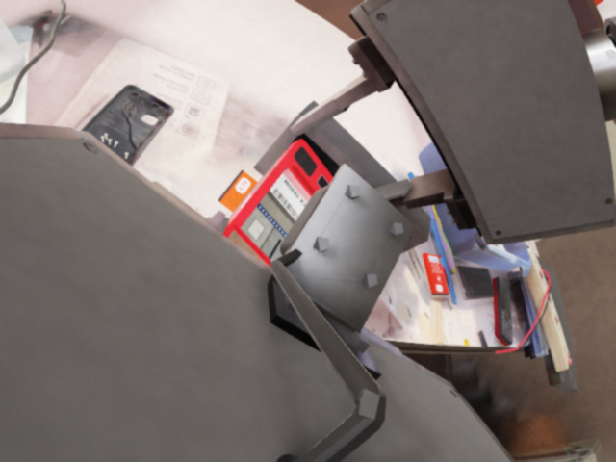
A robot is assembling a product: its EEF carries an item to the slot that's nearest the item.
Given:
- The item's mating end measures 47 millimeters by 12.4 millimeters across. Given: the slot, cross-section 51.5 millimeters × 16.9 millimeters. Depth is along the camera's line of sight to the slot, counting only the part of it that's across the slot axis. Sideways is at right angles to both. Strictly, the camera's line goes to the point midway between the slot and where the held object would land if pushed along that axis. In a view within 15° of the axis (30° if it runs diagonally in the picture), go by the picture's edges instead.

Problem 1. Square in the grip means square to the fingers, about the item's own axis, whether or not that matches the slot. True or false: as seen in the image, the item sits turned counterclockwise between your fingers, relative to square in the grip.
False

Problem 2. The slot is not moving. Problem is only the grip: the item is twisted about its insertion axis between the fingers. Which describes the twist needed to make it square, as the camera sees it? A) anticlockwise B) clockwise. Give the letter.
A

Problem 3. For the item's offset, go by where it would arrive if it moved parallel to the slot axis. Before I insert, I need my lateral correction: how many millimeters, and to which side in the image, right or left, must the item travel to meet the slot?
2.3 mm, right

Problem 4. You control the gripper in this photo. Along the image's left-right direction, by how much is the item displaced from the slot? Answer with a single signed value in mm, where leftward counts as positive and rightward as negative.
+2.3 mm

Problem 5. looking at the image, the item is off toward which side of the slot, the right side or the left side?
the left side

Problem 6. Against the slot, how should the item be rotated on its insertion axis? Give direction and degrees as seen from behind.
Anticlockwise 12°

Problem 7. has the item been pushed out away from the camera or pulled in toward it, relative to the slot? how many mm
pushed out away from the camera, 4.3 mm

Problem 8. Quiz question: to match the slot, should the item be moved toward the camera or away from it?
Toward it

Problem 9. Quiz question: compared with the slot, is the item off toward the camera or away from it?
Away from it
